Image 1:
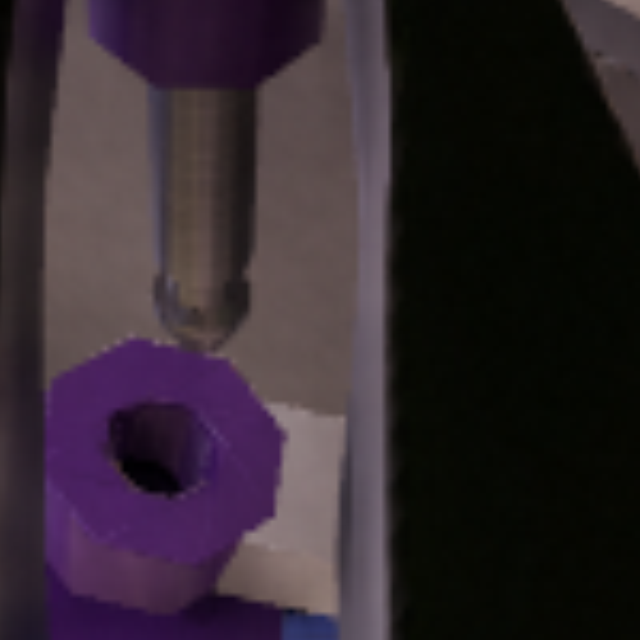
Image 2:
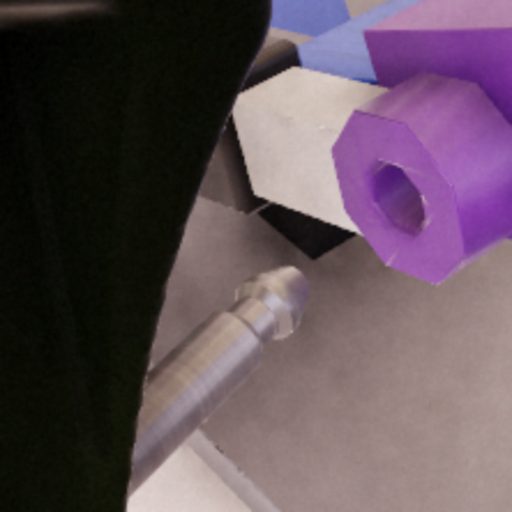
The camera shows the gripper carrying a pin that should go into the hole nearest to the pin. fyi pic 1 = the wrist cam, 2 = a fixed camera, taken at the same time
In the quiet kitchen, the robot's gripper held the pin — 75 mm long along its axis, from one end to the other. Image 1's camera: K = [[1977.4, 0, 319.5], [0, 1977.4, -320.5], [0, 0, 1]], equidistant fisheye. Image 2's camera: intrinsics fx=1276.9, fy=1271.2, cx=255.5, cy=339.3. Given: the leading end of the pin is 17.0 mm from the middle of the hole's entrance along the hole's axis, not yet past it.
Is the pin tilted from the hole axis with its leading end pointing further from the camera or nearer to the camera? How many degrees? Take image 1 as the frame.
Nearer, 1°
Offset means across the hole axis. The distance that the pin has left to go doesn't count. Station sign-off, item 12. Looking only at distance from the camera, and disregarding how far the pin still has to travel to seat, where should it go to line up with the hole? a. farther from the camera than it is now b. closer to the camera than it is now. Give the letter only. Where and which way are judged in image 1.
b
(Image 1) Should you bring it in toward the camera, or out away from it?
In toward the camera
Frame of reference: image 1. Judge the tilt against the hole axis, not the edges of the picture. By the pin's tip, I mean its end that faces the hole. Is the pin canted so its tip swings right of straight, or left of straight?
Right
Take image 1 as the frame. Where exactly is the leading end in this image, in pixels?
[201, 336]
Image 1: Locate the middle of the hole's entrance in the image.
[163, 449]
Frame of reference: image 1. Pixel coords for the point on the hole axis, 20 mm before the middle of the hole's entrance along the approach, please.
[212, 336]
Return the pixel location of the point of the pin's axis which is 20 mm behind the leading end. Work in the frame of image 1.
[203, 180]
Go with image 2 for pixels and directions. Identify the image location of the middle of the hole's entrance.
[394, 198]
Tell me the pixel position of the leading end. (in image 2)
[295, 279]
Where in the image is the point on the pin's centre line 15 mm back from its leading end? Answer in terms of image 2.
[215, 357]
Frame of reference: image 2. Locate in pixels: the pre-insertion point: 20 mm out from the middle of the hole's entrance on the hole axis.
[269, 278]
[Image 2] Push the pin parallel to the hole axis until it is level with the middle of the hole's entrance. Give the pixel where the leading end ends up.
[400, 211]
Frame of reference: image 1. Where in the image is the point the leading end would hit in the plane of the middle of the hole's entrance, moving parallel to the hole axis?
[161, 432]
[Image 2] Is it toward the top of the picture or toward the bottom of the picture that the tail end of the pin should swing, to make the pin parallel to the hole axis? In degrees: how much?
Up, 10°
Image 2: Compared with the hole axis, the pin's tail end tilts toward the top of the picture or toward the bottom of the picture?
Down
